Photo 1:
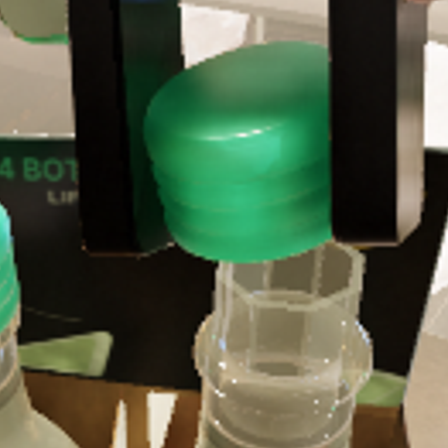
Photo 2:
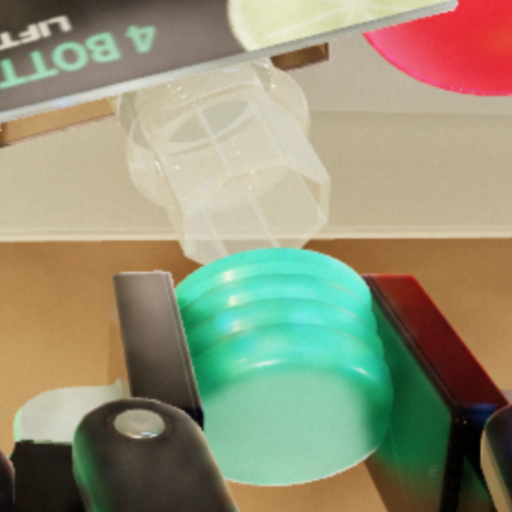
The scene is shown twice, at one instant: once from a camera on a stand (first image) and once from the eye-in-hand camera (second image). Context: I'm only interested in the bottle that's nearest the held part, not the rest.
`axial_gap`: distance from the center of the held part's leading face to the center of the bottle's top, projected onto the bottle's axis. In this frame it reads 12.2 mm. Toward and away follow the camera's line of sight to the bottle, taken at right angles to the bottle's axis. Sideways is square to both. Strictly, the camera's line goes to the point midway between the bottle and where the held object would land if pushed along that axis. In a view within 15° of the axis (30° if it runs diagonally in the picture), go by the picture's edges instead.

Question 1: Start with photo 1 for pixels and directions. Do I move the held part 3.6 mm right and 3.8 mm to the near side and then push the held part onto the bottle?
No. That move goes the wrong way. Swing the held part's tail end 12° right, pivoting on its leading end. Shift the held part 3.6 mm right and 3.8 mm to the far side. Then slide it straight on.
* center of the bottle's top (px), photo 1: (290, 265)
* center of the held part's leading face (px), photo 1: (267, 205)
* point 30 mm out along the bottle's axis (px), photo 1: (310, 61)
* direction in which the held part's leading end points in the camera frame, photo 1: [0.32, 0.73, 0.60]
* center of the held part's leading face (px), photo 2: (264, 314)
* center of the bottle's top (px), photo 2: (257, 217)
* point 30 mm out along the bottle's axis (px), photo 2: (348, 400)
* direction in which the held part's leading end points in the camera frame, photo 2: [0.01, -0.70, 0.72]
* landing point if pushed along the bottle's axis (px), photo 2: (232, 245)
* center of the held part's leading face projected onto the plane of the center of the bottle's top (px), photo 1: (261, 280)
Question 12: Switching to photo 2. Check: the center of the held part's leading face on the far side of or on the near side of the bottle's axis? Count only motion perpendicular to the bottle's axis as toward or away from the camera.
far side
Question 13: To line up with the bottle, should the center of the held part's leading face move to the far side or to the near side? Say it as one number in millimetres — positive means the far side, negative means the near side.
-2.8
